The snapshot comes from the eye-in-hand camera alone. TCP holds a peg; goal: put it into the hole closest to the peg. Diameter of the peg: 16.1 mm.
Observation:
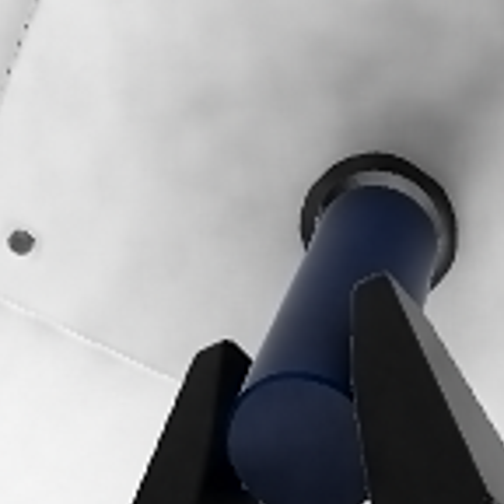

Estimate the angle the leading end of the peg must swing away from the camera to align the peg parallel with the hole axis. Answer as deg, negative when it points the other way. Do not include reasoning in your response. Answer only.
+2
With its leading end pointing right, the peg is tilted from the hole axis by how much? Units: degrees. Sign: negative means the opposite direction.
+2
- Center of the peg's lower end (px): (378, 241)
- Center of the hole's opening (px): (378, 231)
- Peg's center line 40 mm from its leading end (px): (320, 400)
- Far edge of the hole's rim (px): (362, 289)
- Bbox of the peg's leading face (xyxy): [318, 183, 438, 298]
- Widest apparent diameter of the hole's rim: 129 px
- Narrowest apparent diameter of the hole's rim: 119 px
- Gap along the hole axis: 2.5 mm
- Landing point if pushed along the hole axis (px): (380, 233)
